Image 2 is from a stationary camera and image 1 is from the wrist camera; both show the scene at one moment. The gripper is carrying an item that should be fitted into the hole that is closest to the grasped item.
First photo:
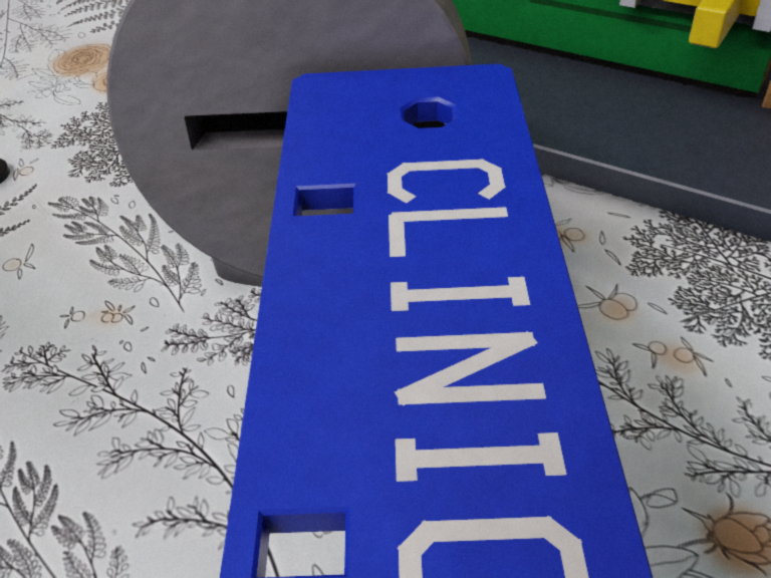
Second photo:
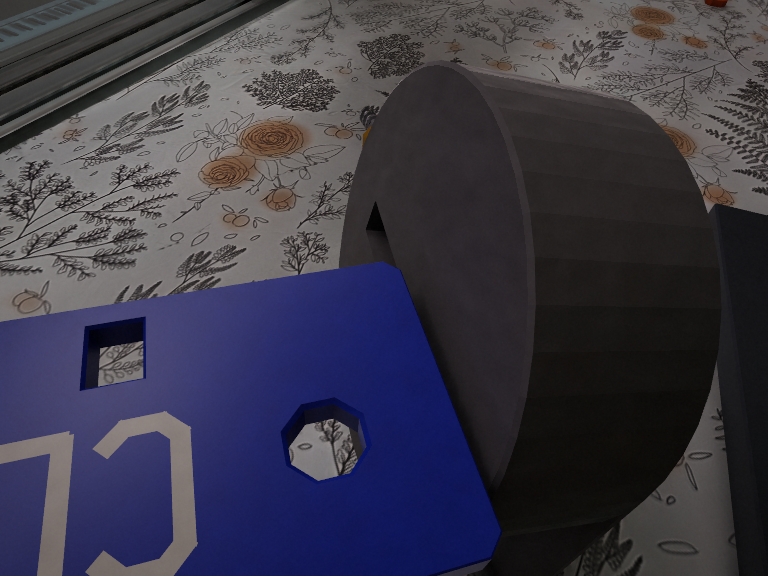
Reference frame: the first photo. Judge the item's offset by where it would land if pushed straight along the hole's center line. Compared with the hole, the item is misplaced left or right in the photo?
Right
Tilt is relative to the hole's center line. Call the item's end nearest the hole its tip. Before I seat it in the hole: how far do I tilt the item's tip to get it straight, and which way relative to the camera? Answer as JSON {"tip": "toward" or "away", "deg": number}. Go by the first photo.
{"tip": "away", "deg": 10.6}
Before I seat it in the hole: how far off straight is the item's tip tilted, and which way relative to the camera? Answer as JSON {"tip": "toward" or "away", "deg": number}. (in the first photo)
{"tip": "toward", "deg": 10.6}
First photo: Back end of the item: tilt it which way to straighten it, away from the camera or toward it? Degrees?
Toward the camera, 10.6°
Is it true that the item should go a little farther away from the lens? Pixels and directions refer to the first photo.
Yes
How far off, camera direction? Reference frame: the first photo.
25 mm too close to the camera.
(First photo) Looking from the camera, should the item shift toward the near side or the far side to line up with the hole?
Far side
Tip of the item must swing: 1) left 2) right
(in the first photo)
2
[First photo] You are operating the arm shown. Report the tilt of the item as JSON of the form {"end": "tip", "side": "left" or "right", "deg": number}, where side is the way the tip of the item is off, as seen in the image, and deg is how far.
{"end": "tip", "side": "left", "deg": 7.9}
